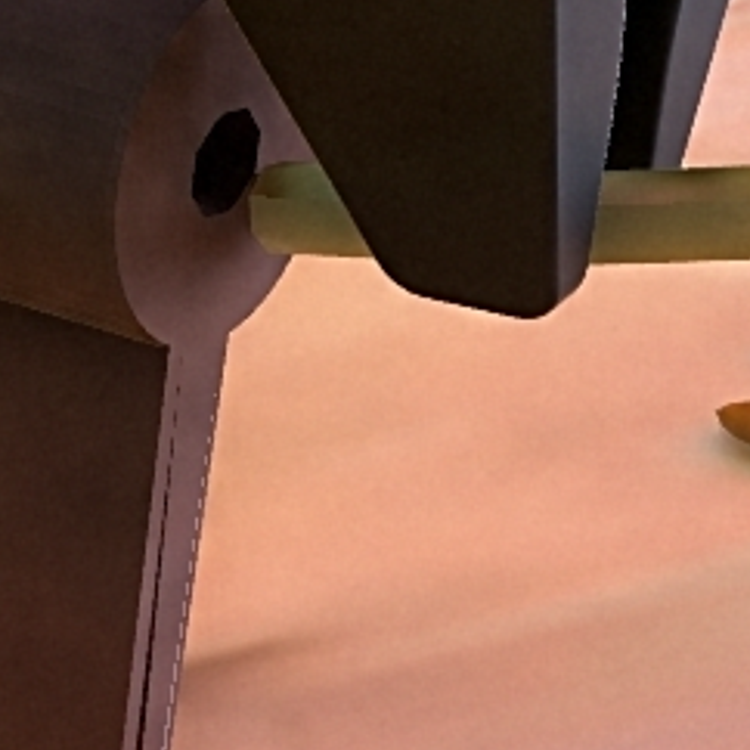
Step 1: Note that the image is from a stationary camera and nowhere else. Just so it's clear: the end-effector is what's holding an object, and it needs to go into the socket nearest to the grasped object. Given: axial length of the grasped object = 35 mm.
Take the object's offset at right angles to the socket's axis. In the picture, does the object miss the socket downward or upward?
It misses downward in the picture.
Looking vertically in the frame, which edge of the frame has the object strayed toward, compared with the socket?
The bottom edge
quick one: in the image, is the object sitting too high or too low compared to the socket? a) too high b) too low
b
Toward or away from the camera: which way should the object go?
Toward the camera
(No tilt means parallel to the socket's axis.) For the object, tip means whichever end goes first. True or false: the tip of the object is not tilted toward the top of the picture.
True
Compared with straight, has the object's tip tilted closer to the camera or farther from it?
Farther from the camera.
